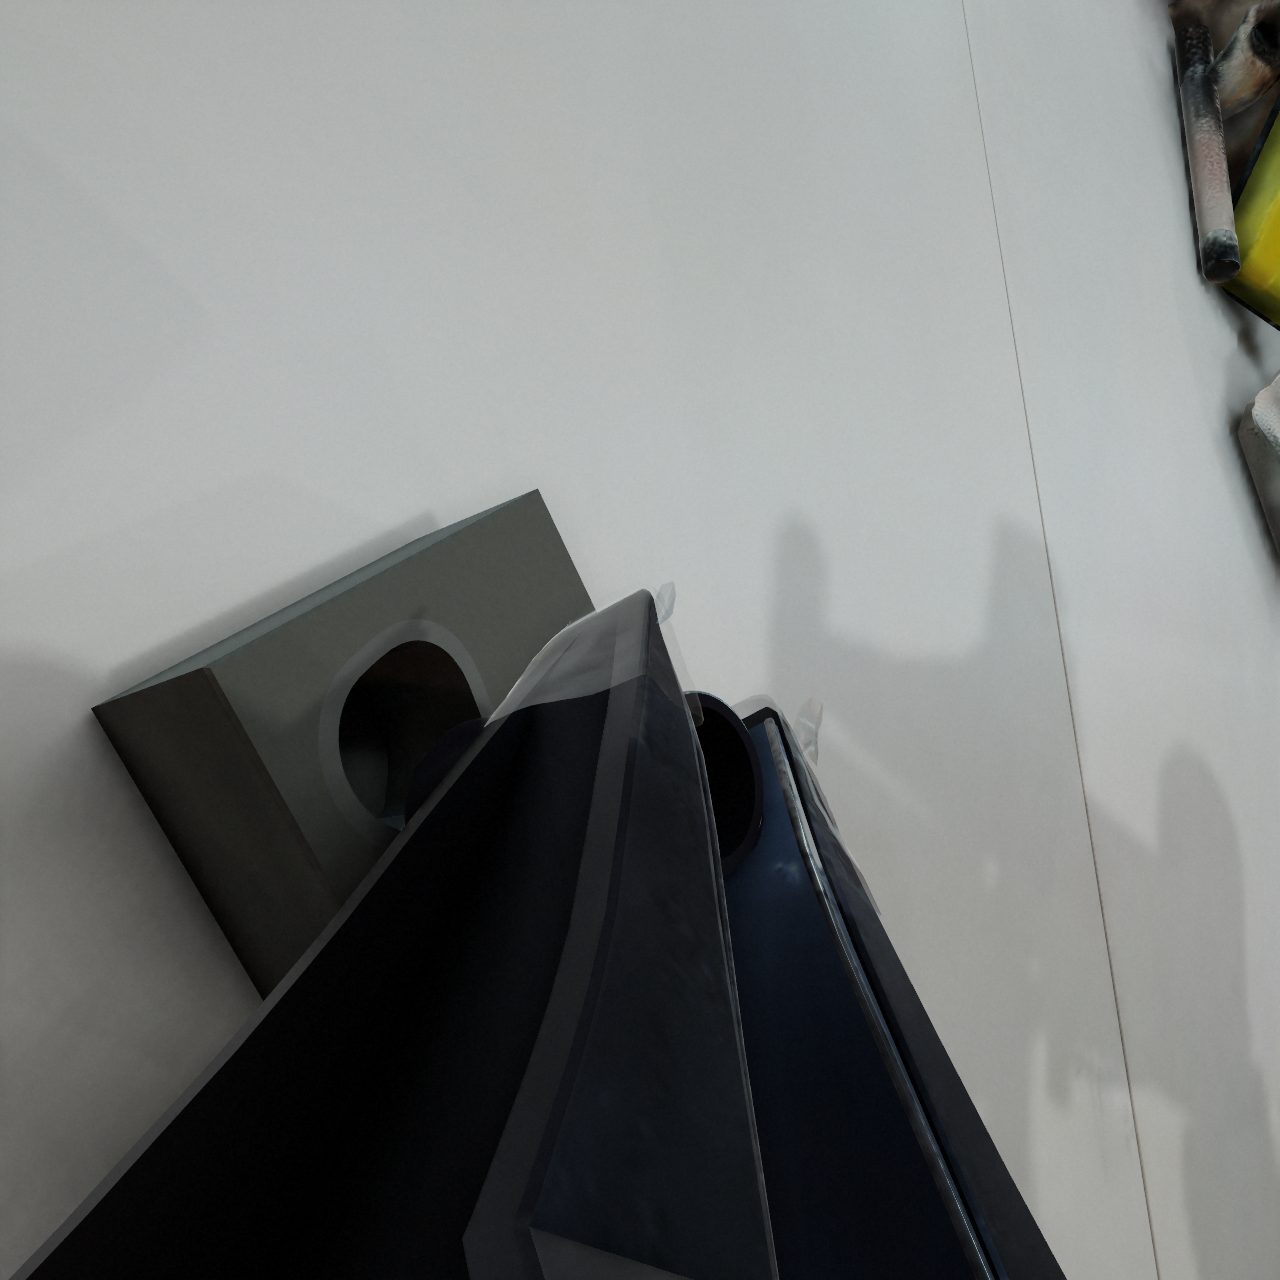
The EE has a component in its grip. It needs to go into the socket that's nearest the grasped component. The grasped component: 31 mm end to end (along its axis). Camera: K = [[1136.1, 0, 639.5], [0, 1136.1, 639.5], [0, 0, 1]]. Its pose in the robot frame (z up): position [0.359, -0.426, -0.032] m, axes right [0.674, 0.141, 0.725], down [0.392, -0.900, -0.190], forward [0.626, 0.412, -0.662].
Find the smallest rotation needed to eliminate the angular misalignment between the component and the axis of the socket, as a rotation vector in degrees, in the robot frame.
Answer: [0, 0, 0]
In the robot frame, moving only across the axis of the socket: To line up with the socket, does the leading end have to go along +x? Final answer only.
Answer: no
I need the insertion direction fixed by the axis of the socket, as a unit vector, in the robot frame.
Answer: [0.00, 0.00, -1.00]
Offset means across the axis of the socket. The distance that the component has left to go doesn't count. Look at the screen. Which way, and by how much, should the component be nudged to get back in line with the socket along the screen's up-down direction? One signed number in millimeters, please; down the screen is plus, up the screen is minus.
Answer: -7.9 mm
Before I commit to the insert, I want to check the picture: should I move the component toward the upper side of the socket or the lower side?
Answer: Move it toward the upper side in the picture.
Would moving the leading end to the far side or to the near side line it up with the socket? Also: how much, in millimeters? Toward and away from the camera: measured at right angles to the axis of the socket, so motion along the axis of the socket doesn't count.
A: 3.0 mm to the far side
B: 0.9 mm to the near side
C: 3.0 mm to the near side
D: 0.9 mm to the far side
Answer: D
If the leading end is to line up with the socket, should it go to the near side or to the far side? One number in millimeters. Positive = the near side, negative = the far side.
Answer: -0.9
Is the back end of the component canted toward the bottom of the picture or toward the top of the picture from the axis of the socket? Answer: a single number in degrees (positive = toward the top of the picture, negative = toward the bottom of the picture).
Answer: 0
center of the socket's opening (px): (419, 734)
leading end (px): (467, 806)
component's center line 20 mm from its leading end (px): (613, 786)
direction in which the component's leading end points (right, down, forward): [-0.73, 0.18, 0.66]
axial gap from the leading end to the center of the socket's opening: 6.8 mm
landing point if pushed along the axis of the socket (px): (425, 812)
